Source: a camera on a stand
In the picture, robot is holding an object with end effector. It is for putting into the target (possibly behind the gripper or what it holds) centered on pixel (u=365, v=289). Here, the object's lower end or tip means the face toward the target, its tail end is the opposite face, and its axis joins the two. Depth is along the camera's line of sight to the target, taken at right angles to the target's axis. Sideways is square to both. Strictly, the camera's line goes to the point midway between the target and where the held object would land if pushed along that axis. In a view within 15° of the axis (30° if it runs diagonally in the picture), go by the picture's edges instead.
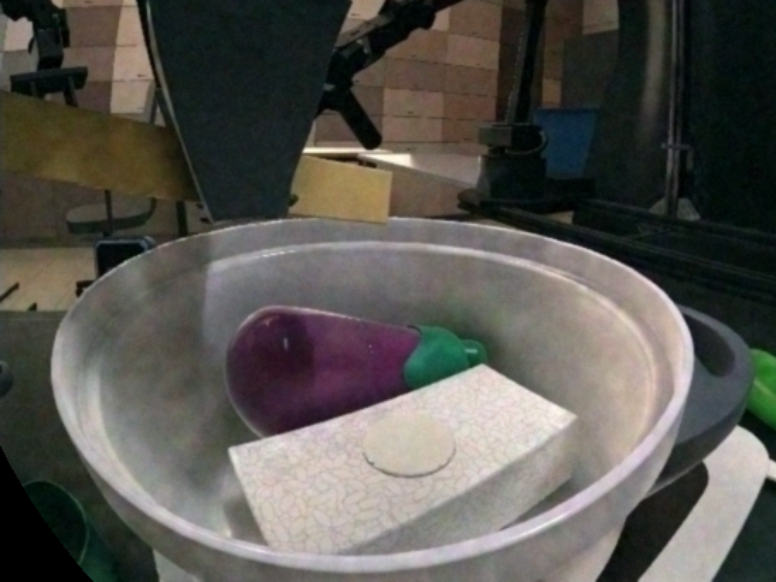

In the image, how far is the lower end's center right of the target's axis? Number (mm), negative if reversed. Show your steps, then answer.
Lower end at [173, 198], target at [365, 289]
Gap along the axis ≈ 18.5 mm
Pushed straight in, it lands at [187, 305]
Its miss has a component of 181.0 px left
Scale that way ≈ 5.3 px/mm
Offset = 181.0 / 5.3 = 34.2 mm
So: -34.2

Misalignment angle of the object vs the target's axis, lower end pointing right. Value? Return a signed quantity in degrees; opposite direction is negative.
-9

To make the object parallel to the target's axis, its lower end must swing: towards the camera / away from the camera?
away
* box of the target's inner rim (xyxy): [62, 223, 682, 552]
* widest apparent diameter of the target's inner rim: 620 px
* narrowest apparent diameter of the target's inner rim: 328 px
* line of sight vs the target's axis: 69 degrees
